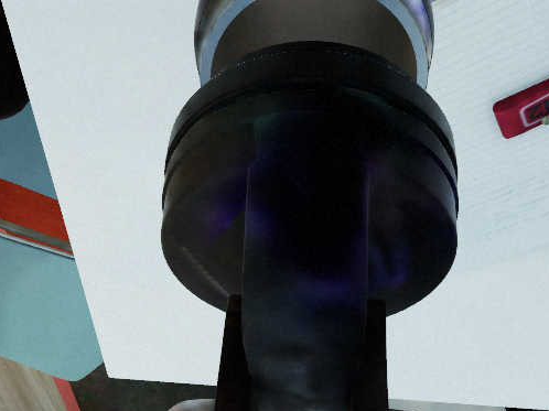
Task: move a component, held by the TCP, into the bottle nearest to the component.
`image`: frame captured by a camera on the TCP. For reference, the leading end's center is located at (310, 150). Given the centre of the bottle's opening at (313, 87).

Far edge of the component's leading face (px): (310, 226)
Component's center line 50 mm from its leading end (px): (305, 304)
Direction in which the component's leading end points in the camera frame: [0.05, -0.88, 0.48]
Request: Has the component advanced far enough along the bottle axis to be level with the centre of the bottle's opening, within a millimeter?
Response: No
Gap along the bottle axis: 4.7 cm
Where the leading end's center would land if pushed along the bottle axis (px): (310, 54)
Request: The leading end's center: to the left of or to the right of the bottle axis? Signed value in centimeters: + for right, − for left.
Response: -0.1
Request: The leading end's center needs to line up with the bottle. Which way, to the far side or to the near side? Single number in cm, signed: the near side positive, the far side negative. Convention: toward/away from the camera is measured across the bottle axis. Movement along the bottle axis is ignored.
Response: -1.2
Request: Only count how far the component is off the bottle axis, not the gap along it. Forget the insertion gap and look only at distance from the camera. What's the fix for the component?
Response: Move it away from the camera.
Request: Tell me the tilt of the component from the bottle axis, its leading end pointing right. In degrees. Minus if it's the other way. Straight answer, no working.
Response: 1
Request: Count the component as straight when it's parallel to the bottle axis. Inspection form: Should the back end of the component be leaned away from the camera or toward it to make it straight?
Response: The back end should be leaned 6° toward the camera.
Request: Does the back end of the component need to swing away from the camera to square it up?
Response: No
